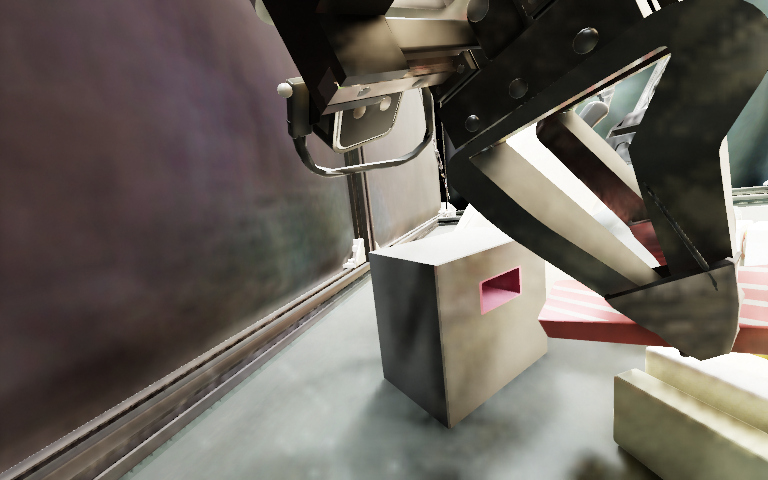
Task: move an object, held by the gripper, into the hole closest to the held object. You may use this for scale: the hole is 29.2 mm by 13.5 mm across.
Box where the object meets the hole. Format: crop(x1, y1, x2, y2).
crop(318, 30, 768, 480)
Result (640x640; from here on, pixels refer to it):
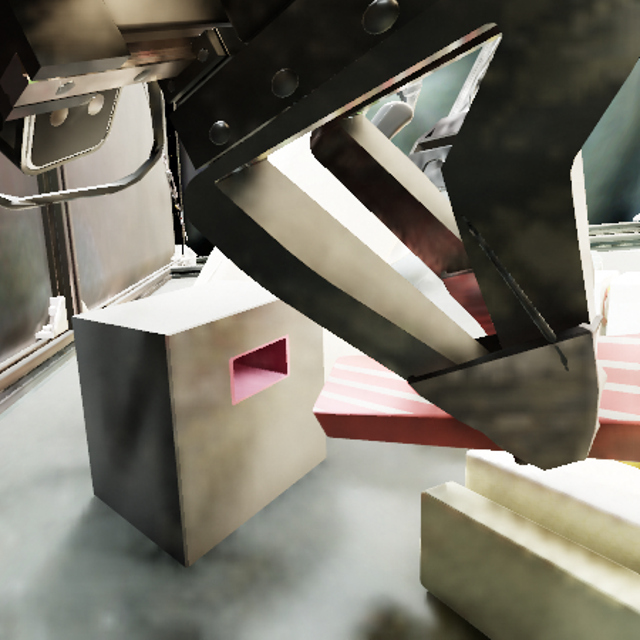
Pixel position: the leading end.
(331, 394)
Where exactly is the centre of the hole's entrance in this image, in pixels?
(262, 367)
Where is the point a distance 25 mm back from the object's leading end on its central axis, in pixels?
(438, 394)
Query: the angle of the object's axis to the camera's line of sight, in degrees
63
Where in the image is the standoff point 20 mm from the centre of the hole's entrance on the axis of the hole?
(325, 382)
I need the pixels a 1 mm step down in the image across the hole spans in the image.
3.1
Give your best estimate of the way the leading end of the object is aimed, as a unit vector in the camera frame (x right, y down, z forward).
[-0.55, 0.19, 0.81]
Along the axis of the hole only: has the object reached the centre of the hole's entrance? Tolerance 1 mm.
no
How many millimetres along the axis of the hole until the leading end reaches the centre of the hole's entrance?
20.9 mm
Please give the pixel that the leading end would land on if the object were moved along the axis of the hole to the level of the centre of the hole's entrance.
(265, 378)
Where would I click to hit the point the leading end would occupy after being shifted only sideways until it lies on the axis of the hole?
(328, 382)
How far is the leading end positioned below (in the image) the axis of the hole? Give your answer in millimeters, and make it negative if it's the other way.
3.1
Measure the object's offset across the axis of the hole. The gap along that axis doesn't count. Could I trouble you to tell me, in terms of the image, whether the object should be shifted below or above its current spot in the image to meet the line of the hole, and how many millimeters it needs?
Above, 3.1 mm
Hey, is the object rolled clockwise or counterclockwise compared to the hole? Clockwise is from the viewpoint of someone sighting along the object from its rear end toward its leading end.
counterclockwise
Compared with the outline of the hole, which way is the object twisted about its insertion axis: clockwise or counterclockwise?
It's twisted counterclockwise.
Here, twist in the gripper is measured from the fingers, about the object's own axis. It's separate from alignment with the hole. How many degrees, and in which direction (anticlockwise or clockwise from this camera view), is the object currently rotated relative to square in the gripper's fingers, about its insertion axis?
8°, anticlockwise
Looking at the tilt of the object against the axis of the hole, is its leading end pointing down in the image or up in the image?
down
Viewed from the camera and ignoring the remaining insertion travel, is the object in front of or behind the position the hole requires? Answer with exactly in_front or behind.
behind
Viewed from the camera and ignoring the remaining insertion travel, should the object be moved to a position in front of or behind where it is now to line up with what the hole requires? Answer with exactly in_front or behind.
in_front
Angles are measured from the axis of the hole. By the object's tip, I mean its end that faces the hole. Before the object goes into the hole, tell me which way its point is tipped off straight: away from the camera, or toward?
Away
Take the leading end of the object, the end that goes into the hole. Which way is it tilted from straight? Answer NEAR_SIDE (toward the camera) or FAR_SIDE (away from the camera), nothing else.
FAR_SIDE
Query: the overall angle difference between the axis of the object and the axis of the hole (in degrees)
15
